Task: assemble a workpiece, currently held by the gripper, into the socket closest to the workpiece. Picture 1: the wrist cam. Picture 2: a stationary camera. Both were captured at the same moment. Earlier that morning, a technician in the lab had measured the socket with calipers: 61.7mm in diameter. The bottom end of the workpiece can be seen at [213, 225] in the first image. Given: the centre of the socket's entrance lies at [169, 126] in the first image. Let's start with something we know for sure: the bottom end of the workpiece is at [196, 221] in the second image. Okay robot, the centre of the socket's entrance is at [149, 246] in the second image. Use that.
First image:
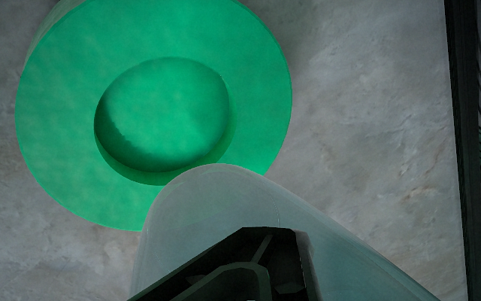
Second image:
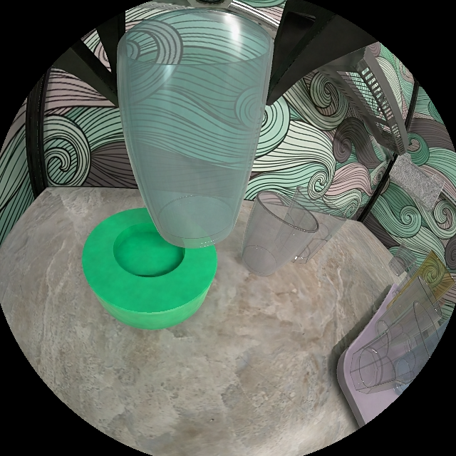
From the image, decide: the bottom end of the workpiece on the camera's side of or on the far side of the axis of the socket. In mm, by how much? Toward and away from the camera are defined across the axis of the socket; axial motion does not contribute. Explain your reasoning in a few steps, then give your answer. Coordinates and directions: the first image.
The first image: leading end at [213, 225], socket at [169, 126]
The second image: leading end at [196, 221], socket at [149, 246]
Let g be the gap along the axis, d the offset away from the first image's camera, and s the offset to the right in the first image
s ≈ 0.2 mm
In the first image it looks 45.1 mm out along the axis: 0.49 g + 0.87 d = 45.1
In the second image it looks 17.4 mm out along the axis: 0.7 g - 0.13 d + 0.7 s = 17.4
Solving: g = 31.0 mm, d = 34.4 mm
Answer: far side, 34.4 mm
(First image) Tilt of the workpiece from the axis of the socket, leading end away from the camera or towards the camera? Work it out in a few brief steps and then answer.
If it were straight, the workpiece would be seen about 44° from end-on
It's seen about 30° from end-on
Its tail end leans 44 - 30 = 14° towards the camera, so its leading end points away from the camera
Answer: away
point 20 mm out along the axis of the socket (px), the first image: [179, 149]
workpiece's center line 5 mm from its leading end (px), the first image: [216, 231]
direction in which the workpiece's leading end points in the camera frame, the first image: [-0.26, -0.29, 0.92]
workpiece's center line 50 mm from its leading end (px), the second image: [192, 152]
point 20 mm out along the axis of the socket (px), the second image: [149, 227]
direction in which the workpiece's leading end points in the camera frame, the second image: [-0.06, 0.78, 0.63]
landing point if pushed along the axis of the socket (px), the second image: [189, 250]
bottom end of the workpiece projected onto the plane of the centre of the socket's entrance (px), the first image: [195, 183]
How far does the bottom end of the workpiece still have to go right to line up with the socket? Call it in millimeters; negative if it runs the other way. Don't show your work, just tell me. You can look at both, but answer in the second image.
-34.3
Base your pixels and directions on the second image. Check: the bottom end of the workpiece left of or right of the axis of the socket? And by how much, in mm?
right, 34.3 mm
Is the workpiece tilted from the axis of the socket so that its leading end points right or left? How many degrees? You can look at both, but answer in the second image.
right, 15 degrees
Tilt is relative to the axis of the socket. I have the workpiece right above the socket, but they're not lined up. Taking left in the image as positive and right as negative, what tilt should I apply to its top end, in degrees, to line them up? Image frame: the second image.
-15°
